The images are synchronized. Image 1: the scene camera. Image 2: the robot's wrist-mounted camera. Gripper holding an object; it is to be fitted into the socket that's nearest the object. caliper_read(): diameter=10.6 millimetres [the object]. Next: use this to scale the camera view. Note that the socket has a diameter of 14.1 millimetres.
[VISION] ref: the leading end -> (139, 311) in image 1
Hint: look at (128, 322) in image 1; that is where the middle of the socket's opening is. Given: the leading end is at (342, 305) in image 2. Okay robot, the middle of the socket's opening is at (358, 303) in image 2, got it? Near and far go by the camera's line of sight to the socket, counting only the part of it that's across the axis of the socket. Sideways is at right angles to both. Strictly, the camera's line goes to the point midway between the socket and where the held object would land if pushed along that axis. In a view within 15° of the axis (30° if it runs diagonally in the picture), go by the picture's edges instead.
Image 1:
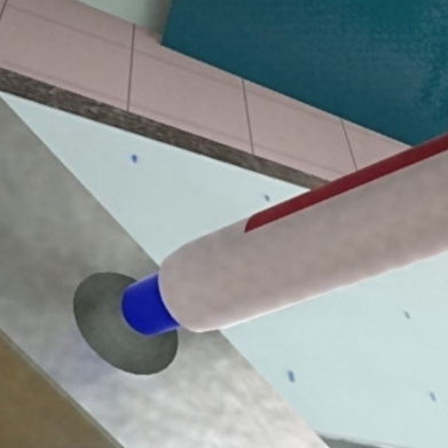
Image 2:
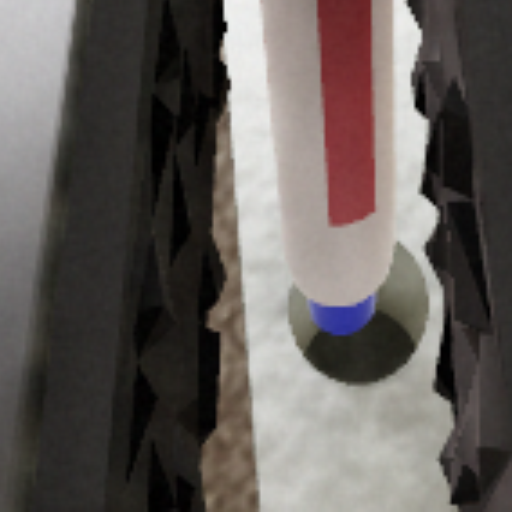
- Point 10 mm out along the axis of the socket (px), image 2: (357, 270)

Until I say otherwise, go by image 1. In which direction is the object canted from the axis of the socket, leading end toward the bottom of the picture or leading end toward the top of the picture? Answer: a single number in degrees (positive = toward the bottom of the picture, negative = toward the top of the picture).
-13.6

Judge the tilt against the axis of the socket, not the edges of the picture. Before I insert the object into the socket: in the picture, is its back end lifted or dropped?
Dropped
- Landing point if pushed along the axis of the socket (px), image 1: (134, 315)
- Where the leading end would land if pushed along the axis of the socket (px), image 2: (342, 308)

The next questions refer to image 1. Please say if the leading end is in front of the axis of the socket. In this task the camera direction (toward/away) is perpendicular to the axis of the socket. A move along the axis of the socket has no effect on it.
No

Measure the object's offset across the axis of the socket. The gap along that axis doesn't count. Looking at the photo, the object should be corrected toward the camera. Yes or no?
Yes
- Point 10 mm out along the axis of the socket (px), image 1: (176, 282)
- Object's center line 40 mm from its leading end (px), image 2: (329, 27)
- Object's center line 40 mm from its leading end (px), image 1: (422, 203)
